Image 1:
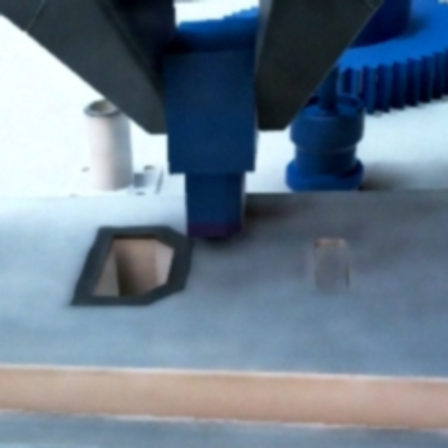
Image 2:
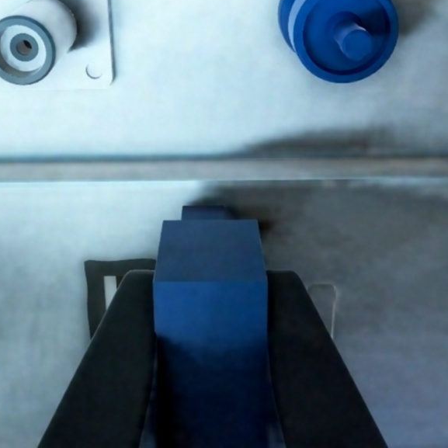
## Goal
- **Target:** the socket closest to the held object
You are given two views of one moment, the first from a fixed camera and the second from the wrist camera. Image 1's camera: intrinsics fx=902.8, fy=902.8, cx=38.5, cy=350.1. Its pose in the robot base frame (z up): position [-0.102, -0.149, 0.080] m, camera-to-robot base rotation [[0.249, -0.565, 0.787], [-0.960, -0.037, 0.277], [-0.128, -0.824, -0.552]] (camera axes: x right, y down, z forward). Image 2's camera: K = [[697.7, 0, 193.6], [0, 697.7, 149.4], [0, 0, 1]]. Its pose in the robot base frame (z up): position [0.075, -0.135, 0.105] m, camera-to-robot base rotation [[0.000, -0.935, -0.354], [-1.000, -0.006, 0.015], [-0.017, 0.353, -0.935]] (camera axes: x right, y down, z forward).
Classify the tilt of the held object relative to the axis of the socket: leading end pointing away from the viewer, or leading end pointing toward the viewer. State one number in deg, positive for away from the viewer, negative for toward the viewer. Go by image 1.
-4
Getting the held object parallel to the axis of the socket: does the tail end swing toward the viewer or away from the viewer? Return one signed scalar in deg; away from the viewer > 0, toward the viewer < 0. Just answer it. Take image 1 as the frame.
-4
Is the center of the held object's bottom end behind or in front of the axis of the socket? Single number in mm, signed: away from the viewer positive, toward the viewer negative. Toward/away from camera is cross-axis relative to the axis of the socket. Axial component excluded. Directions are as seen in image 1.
11
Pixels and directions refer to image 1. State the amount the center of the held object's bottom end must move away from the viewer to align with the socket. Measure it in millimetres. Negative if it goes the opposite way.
-11
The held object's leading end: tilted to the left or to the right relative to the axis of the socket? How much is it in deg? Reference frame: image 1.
0°
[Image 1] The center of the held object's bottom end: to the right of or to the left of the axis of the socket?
right
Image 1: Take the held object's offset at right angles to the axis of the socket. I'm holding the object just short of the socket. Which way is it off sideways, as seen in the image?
Right.
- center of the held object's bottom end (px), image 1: (217, 215)
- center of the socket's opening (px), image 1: (136, 263)
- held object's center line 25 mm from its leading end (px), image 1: (214, 46)
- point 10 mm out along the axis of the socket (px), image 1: (131, 200)
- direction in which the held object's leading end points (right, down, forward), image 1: [0.12, 0.86, 0.50]
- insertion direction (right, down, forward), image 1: [0.13, 0.82, 0.55]
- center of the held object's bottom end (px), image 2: (210, 259)
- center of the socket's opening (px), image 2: (140, 329)
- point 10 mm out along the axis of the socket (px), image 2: (133, 372)
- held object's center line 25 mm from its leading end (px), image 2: (211, 361)
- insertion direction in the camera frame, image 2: [0.02, -0.35, 0.94]
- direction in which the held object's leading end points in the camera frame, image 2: [0.02, -0.29, 0.96]
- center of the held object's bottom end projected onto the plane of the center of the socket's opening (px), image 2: (210, 255)
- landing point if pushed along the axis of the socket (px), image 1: (218, 223)
